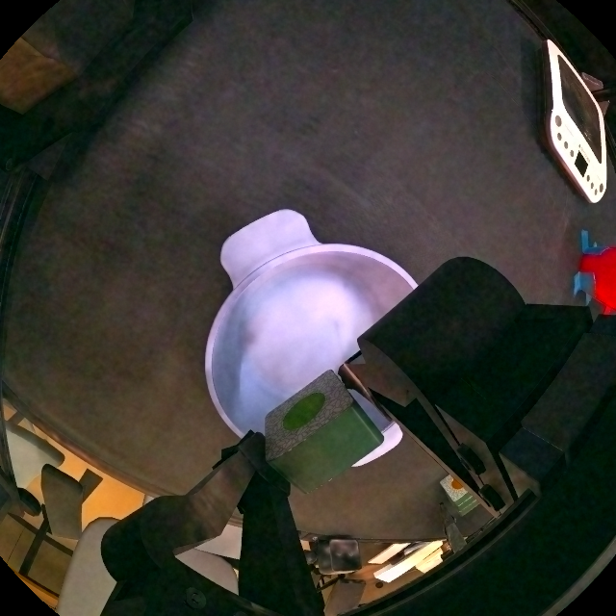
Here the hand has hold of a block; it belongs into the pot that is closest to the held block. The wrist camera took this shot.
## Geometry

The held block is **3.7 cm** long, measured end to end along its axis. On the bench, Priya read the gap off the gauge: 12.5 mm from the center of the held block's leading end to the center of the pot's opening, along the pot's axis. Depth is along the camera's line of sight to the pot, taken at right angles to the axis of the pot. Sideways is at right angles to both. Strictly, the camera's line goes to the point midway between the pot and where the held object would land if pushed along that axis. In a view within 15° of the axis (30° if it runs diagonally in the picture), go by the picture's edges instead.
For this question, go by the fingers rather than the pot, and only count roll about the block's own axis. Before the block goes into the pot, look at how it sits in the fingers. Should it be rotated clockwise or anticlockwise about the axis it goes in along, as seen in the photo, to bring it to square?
It should be rotated anticlockwise.
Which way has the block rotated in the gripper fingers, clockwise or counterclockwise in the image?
Clockwise
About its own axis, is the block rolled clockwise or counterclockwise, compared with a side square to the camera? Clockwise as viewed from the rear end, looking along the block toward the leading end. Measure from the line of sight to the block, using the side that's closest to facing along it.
counterclockwise
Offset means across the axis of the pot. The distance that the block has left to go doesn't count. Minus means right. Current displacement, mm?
15.6 mm
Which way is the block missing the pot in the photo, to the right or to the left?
It's missing it to the left.
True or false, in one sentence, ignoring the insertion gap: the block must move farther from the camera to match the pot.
False, it must not move farther from the camera.
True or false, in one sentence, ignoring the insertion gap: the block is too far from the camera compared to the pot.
True, it is too far from the camera.
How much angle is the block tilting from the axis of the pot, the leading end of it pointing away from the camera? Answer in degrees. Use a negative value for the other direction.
9
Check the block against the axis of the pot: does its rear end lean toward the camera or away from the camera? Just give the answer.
toward
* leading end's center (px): (310, 408)
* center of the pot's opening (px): (331, 372)
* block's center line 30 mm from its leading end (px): (323, 443)
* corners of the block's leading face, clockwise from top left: (265, 414), (329, 367), (354, 400), (293, 444)
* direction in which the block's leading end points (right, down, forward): [-0.14, -0.09, 0.99]
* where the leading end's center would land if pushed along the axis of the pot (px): (306, 394)
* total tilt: 9 degrees
